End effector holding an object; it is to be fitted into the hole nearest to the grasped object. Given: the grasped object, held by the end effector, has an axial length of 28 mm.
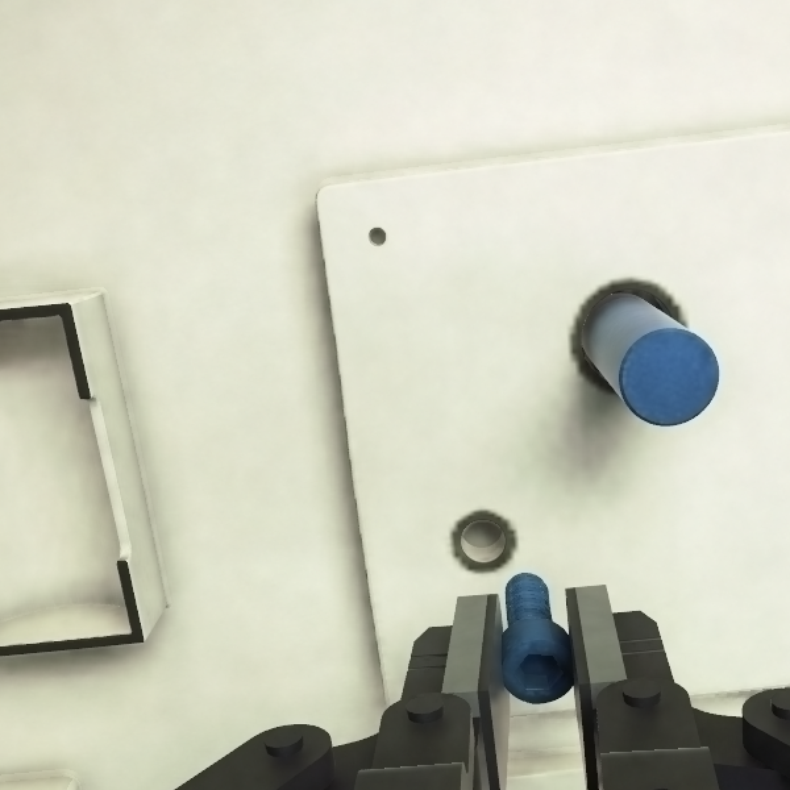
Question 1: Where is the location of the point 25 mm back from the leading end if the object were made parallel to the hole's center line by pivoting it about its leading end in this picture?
(538, 646)

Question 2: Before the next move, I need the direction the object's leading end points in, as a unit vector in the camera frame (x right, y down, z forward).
[-0.01, -0.45, 0.89]

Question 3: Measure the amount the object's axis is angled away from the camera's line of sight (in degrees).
29°

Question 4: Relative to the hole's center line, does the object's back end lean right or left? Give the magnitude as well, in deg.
Left, 1°

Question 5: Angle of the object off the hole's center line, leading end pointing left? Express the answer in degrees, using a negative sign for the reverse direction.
-1

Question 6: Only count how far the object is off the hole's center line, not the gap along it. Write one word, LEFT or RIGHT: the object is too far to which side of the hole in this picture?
RIGHT

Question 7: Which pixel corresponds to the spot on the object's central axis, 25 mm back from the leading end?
(537, 663)

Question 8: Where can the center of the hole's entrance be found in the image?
(483, 542)

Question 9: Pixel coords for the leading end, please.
(526, 591)

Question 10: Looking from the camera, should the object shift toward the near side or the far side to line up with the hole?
Near side

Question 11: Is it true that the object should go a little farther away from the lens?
No

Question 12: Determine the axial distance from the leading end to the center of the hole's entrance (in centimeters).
2.3 cm

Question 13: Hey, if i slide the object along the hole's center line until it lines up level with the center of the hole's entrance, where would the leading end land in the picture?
(517, 550)

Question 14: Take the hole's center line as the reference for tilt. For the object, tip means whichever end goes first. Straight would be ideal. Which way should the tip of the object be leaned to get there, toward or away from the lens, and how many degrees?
Away from the lens, 7°

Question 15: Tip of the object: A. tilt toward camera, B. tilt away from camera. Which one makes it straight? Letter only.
B

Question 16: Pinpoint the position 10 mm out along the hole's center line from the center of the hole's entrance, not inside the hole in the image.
(485, 558)
